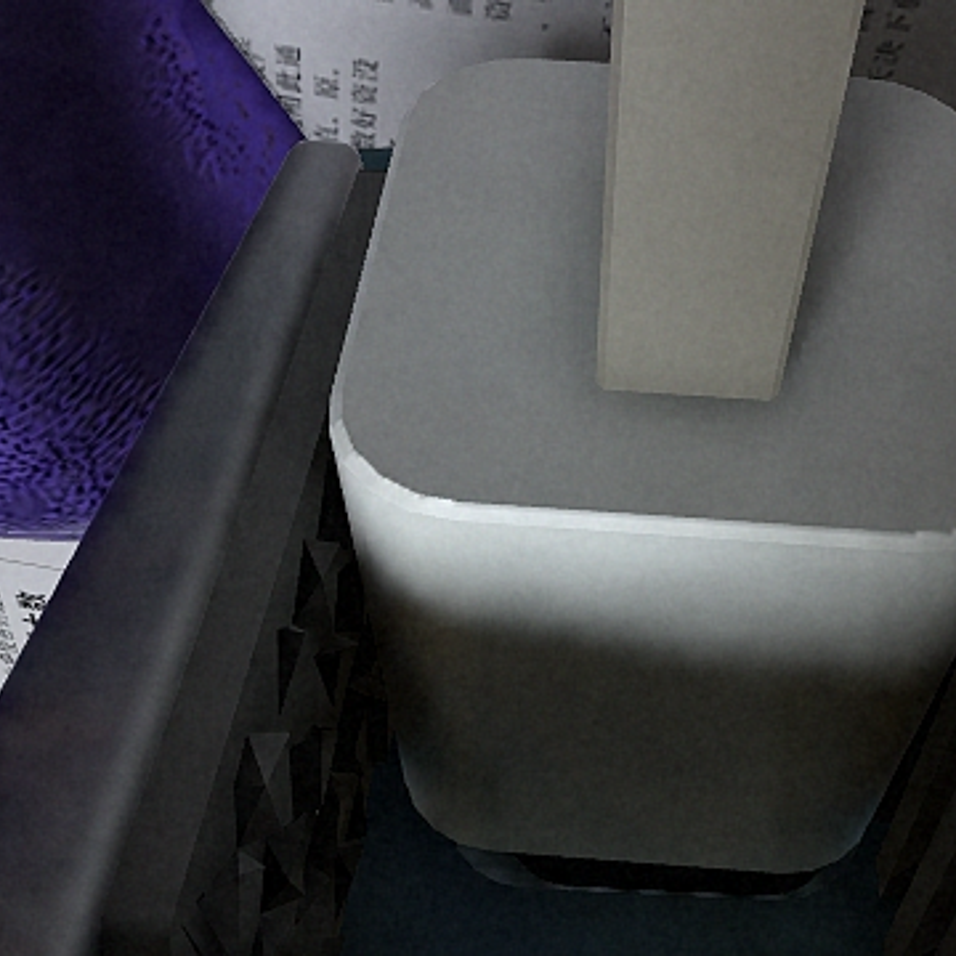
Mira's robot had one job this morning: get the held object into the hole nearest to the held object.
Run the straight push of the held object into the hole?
Not yet. Swing the held object's rear end 7° to the left and 20° toward the bottom of the picture, pivoting on its leading end. Then slide it straight in.
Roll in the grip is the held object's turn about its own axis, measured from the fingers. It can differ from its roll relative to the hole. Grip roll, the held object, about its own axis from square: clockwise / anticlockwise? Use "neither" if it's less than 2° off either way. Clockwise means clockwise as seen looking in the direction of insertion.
neither
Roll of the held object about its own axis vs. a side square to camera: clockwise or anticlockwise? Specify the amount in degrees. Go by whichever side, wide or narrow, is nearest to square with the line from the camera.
4° anticlockwise
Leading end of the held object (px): [643, 647]
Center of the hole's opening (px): [653, 674]
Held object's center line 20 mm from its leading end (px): [670, 422]
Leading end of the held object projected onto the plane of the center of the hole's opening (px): [652, 672]
